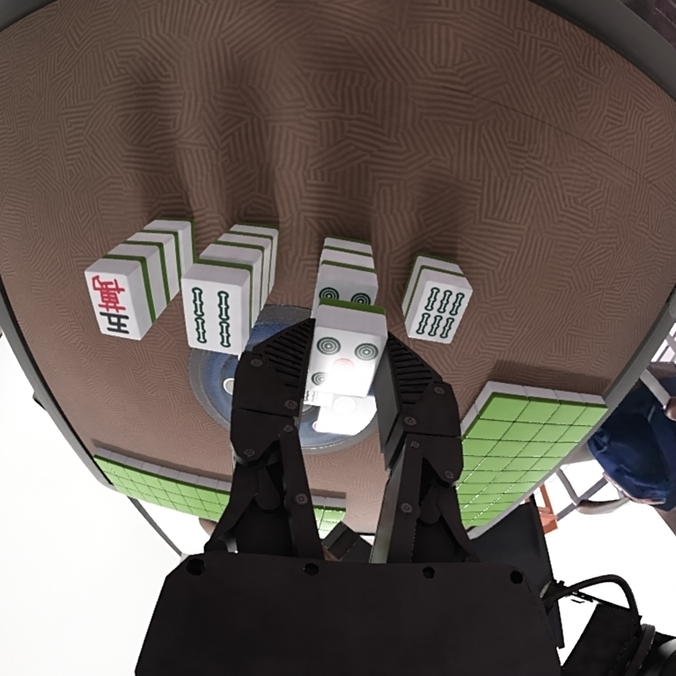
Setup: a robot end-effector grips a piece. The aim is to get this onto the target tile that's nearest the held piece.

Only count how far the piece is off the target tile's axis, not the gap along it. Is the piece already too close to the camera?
No
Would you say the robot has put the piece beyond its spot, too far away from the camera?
Yes
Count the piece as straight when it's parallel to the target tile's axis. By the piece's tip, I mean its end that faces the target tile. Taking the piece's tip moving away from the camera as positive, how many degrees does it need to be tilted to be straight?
3.5°
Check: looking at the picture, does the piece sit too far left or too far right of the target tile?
Too far right
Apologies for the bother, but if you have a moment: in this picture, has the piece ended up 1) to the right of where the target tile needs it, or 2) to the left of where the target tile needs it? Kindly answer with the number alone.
1
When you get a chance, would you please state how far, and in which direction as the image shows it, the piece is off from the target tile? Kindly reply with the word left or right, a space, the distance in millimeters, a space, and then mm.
right 3 mm
